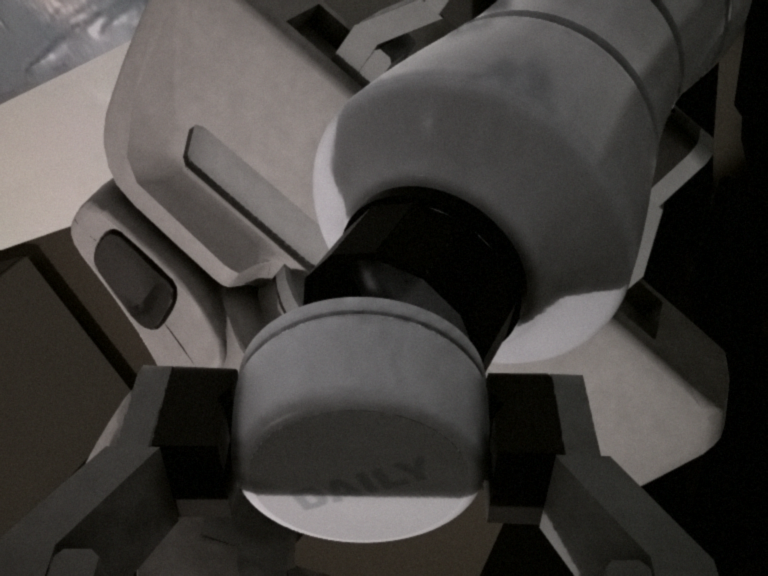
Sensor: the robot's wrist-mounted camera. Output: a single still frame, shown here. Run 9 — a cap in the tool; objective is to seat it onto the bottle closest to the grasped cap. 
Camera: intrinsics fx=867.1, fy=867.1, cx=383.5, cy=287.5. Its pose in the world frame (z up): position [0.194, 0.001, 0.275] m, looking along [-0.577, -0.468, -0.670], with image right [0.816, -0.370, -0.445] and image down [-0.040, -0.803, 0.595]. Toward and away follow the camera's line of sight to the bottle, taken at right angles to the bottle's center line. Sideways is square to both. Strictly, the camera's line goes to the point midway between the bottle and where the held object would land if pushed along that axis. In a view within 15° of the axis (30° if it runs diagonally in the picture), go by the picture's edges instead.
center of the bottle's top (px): [389, 335]
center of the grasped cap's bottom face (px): [362, 384]
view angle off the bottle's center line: 50°
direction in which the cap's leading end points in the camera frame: [0.01, -0.68, 0.74]
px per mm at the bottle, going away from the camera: 3.8
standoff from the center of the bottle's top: 10.0 mm
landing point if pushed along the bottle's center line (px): [389, 345]
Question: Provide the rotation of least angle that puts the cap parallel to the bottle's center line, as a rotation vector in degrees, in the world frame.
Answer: [-11, -23, 0]
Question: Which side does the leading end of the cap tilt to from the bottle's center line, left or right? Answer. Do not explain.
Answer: left
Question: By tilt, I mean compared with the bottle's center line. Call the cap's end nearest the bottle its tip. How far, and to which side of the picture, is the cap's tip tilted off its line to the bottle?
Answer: 24° to the left
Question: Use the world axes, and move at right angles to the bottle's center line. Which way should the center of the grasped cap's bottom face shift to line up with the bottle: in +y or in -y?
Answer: +y
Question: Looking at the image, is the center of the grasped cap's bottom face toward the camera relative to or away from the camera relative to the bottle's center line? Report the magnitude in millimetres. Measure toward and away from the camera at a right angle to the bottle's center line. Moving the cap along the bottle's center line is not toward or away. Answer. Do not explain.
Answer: 2.2 mm away
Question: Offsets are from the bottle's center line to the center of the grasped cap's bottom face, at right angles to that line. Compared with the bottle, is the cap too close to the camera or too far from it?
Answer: Too far
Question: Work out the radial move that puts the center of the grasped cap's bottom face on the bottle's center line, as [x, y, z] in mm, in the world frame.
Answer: [0.9, 2.2, 0.0]
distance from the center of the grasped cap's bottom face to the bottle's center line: 2.4 mm
